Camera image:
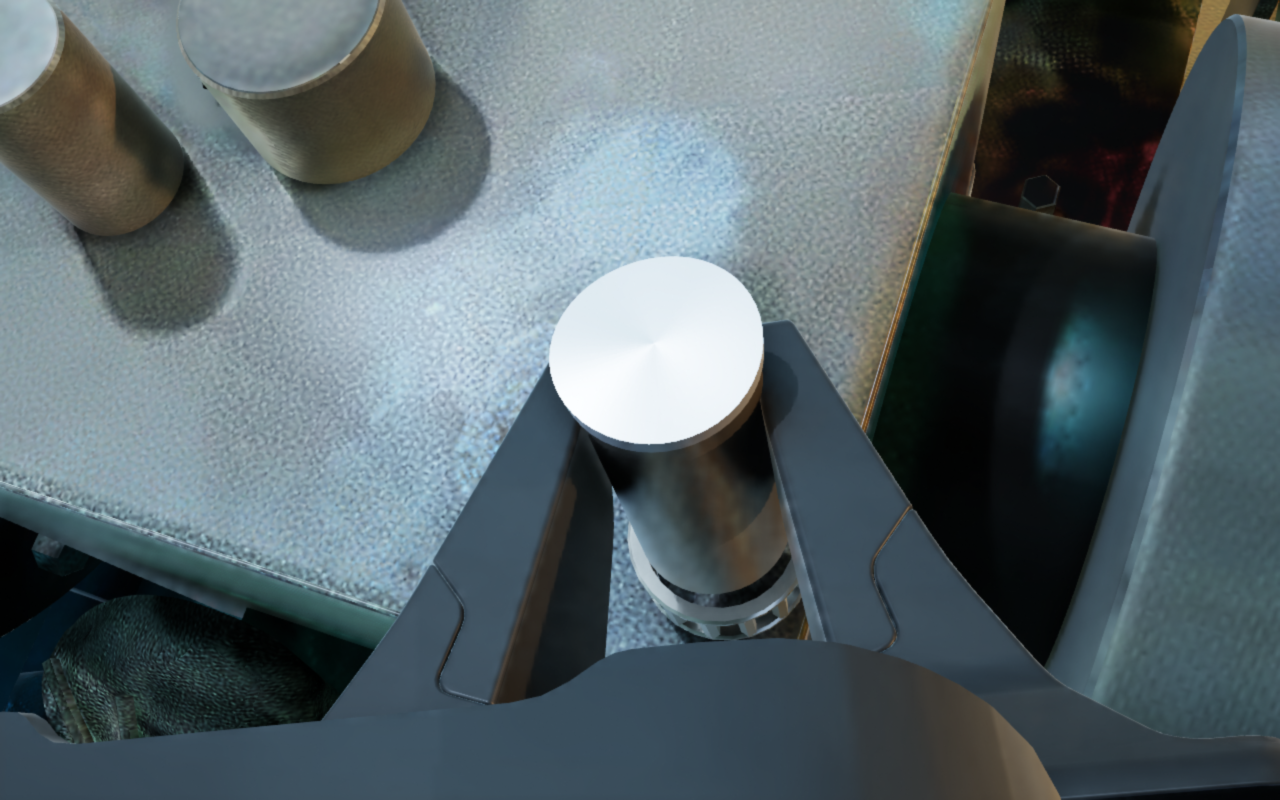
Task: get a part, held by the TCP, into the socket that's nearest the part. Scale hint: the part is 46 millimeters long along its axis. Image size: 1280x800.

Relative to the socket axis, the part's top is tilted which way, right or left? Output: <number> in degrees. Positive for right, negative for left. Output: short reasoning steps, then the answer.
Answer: Lower end at (715, 522)
30 mm back along its center line: (679, 416)
If it were straight, that would be at (691, 454)
The difference has a component of 12.4 px left
At about 9.14 px/mm, that's 12.4 / 9.14 = 1.4 mm
Its top leans asin(1.4 / 30) = 3° that way, so its lower end points right
Answer: -3

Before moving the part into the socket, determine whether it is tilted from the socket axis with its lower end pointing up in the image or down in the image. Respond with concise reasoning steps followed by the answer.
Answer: Lower end at (715, 522)
30 mm back along its center line: (679, 416)
If it were straight, that would be at (691, 454)
The difference has a component of 39.7 px up in the image
At about 8.73 px/mm, that's 39.7 / 8.73 = 4.5 mm
Its top leans asin(4.5 / 30) = 9° that way, so its lower end points down in the image
Answer: down

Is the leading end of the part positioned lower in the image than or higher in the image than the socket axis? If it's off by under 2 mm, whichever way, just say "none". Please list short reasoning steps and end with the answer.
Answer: Lower end at (715, 522), socket at (718, 531)
Gap along the axis ≈ 6.0 mm
Pushed straight in, it lands at (718, 533)
Its miss has a component of 2.2 px down in the image
Scale that way ≈ 7.32 px/mm
Offset = 2.2 / 7.32 = 0.3 mm
Answer: none

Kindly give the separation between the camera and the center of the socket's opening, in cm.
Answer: 18.0 cm

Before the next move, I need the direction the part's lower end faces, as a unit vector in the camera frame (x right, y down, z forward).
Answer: [0.18, 0.47, 0.87]

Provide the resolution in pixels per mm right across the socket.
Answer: 7.5
